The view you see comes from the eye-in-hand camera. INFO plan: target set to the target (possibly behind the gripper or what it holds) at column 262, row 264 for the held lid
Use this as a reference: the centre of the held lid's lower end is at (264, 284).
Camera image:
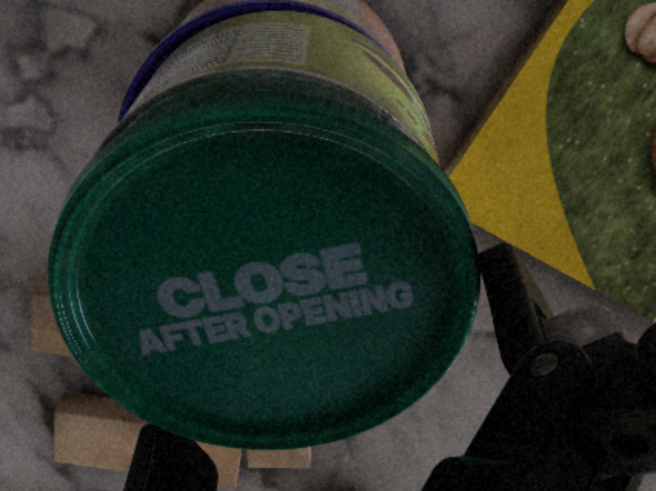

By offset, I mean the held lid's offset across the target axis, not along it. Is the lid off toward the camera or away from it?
toward

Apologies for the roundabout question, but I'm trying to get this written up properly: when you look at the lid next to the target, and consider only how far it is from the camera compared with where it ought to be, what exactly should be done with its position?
Move it farther from the camera

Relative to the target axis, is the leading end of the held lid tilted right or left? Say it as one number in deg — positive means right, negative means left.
-5

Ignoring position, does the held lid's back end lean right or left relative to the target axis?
right

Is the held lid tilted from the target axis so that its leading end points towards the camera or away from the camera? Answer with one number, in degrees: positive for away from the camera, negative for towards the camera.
-10

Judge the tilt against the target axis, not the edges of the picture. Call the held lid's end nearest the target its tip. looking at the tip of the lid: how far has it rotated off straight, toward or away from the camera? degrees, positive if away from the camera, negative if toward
-10°
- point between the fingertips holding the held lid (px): (332, 338)
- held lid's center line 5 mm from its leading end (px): (263, 299)
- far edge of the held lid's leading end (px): (237, 427)
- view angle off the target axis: 26°
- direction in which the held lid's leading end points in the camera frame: [0.01, -0.62, 0.78]
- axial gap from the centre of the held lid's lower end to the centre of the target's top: 10.5 mm
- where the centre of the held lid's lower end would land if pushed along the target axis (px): (267, 262)
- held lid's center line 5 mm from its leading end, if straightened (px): (262, 295)
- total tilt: 11°
